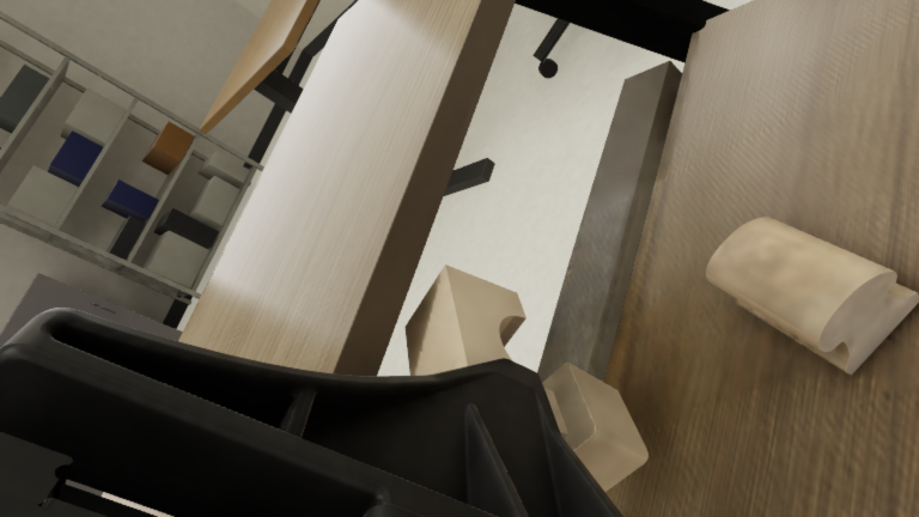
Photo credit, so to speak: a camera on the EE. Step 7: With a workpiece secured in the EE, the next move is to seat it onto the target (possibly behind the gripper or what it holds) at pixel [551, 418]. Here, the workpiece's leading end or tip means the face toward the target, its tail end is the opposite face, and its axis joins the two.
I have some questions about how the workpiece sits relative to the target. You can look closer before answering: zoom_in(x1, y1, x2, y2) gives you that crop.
zoom_in(400, 197, 720, 517)
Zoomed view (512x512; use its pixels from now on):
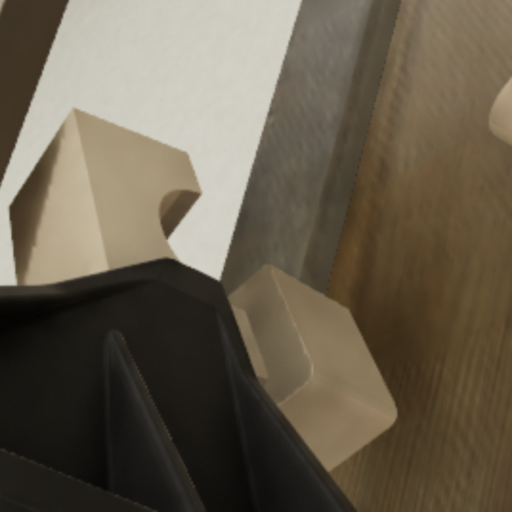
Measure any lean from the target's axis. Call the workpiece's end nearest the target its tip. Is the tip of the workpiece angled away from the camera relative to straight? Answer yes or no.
no
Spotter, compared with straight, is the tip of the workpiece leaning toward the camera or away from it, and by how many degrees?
Toward the camera, 8.7°
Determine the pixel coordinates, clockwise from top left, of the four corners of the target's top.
(178, 337), (267, 260), (318, 374), (215, 455)
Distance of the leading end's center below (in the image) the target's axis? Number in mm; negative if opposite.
-4.3
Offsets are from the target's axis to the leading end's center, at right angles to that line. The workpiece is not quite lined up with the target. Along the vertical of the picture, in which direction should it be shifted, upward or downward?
Downward
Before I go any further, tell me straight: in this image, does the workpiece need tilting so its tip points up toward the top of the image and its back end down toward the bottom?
No
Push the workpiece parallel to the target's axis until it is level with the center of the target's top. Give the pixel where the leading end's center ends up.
(260, 340)
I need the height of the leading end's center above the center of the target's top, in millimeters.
23.2
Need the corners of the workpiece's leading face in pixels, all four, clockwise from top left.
(188, 152), (270, 379), (177, 482), (120, 245)
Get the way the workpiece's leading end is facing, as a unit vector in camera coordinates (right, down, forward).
[0.86, 0.34, 0.38]
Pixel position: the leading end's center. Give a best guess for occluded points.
(183, 301)
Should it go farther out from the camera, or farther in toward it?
Farther out from the camera, 3.0 mm.
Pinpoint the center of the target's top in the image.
(242, 354)
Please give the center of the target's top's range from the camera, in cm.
21.6 cm
